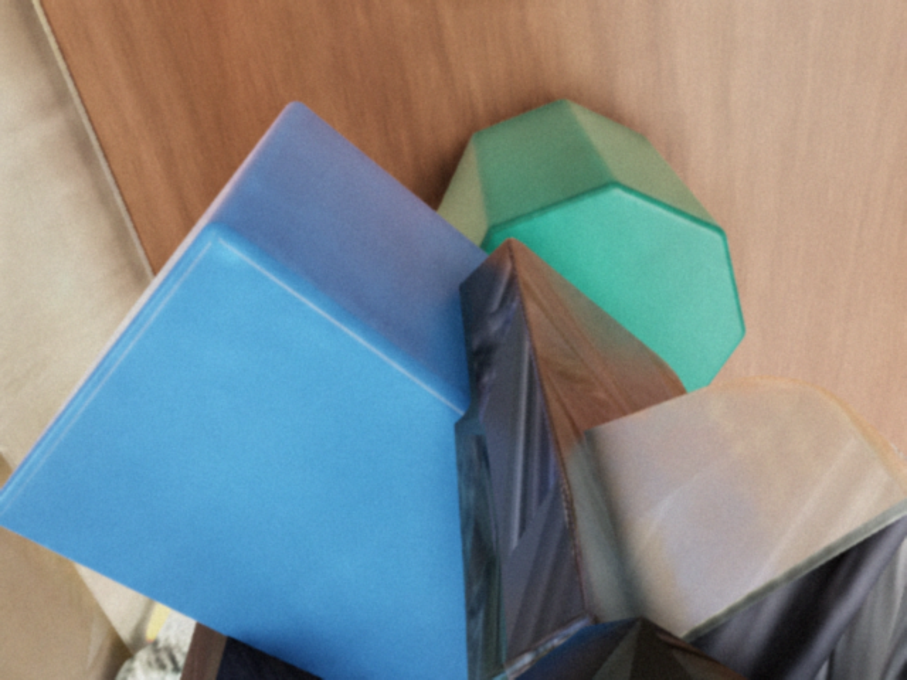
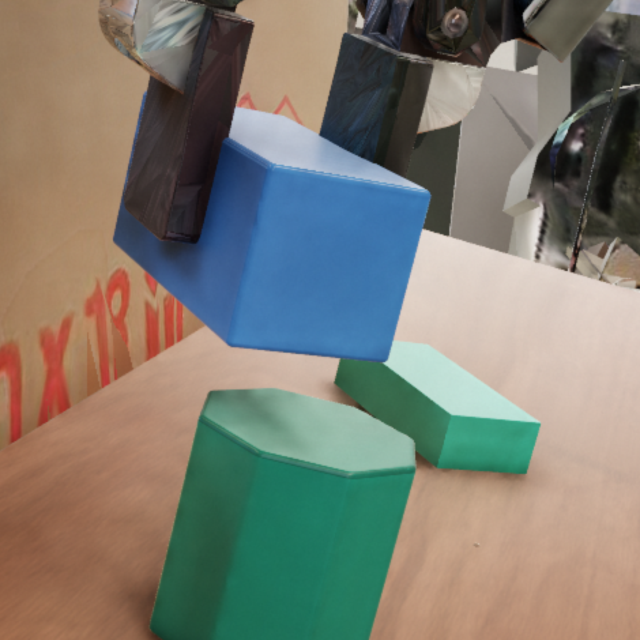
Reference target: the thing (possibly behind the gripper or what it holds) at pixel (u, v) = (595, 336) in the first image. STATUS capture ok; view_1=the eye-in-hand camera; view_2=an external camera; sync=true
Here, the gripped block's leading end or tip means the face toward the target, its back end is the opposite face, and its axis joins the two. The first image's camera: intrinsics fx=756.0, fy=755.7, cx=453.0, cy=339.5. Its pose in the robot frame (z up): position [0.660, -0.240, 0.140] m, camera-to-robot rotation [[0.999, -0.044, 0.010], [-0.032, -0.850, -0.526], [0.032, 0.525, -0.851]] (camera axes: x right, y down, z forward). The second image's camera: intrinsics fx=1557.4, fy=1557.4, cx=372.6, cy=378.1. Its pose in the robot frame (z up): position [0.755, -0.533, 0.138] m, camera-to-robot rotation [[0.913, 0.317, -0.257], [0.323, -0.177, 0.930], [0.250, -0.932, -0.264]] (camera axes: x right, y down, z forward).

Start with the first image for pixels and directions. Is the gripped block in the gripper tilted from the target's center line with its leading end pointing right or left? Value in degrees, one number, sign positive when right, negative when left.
0
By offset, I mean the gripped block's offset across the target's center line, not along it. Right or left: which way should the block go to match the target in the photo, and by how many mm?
Right, 18.3 mm
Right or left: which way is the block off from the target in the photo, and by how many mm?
Left, 18.3 mm
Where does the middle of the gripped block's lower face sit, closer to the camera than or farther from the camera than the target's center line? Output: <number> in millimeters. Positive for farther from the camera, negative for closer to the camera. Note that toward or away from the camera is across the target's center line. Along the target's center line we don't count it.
-8.4
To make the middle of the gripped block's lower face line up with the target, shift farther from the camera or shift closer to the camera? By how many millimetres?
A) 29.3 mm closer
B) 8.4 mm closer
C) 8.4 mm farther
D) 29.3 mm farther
C
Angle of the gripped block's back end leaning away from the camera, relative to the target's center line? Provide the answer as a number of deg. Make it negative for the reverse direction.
0
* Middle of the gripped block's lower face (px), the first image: (445, 384)
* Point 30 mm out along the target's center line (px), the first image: (656, 500)
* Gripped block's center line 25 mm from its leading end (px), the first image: (449, 564)
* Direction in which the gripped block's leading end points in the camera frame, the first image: [-0.02, -0.52, 0.85]
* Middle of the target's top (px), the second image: (310, 427)
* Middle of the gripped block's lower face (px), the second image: (240, 300)
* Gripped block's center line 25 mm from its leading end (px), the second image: (273, 160)
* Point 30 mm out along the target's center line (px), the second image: (354, 259)
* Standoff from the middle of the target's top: 16.0 mm
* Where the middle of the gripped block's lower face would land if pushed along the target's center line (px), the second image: (220, 385)
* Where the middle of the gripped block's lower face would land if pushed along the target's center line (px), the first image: (442, 311)
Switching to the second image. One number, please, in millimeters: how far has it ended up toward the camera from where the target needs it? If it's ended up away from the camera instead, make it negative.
-10.9 mm
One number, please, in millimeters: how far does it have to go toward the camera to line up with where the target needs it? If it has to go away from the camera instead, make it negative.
+10.9 mm
